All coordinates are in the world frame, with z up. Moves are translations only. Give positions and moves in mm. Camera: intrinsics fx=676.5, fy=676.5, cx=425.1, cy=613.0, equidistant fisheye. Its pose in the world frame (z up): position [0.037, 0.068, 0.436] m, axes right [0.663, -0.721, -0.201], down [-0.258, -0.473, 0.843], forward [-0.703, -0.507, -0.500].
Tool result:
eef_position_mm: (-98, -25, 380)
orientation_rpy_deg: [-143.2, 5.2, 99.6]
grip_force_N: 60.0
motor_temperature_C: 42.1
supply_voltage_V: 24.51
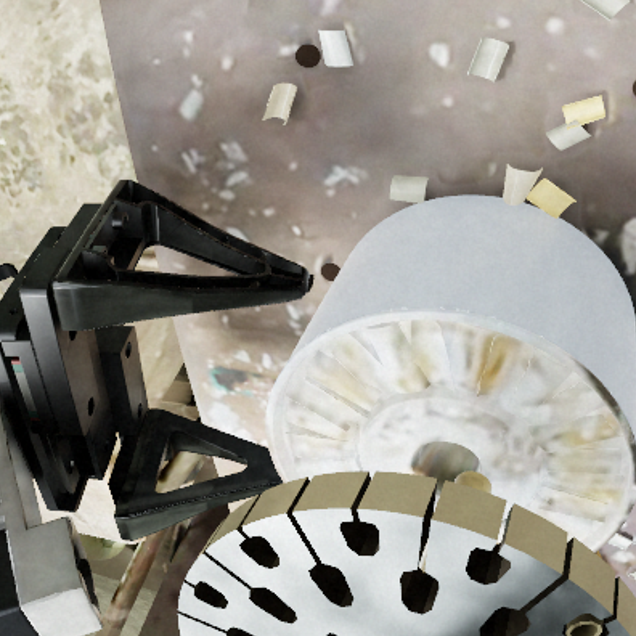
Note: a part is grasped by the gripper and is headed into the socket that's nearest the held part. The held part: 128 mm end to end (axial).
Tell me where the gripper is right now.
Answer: (-98, -25, 380)
